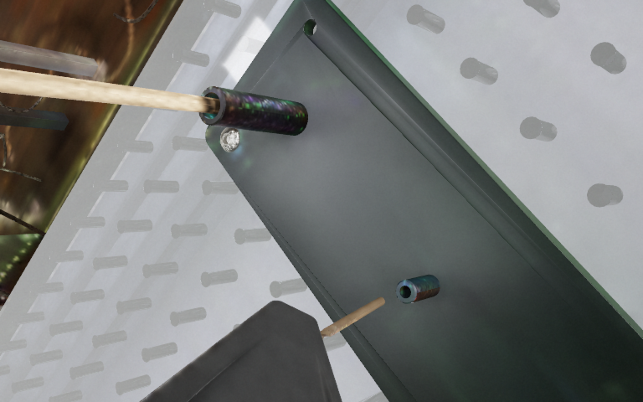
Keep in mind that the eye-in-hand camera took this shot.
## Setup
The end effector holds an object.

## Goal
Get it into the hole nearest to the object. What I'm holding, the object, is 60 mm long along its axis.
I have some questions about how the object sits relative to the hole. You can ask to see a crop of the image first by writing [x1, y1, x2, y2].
[290, 200, 450, 360]
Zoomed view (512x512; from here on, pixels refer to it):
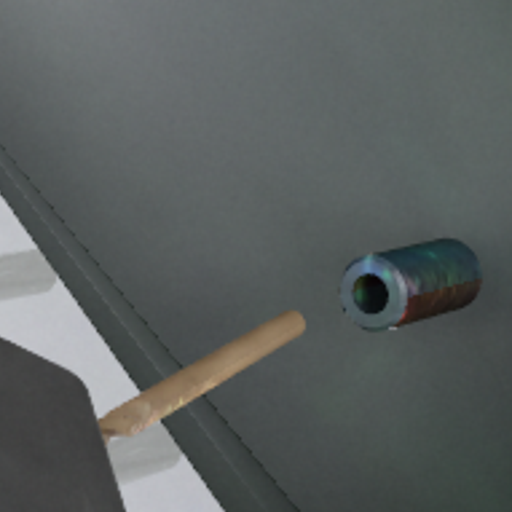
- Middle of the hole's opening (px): (370, 294)
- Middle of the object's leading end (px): (293, 322)
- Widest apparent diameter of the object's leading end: 28 px
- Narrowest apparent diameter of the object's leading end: 24 px
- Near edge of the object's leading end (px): (305, 319)
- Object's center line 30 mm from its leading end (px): (127, 420)
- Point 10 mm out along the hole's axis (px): (309, 309)
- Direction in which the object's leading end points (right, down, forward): [0.47, -0.09, 0.88]
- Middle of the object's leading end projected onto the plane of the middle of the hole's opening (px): (322, 314)
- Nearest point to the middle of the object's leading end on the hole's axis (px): (341, 301)
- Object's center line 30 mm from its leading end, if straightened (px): (76, 379)
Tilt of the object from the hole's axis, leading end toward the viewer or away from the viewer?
Away
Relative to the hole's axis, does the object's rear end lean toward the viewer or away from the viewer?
Toward
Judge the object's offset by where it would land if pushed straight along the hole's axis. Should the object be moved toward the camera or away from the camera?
toward the camera
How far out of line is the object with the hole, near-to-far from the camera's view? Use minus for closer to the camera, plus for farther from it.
+5.0 mm
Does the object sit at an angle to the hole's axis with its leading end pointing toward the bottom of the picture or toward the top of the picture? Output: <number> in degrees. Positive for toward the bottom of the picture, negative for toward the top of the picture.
-7
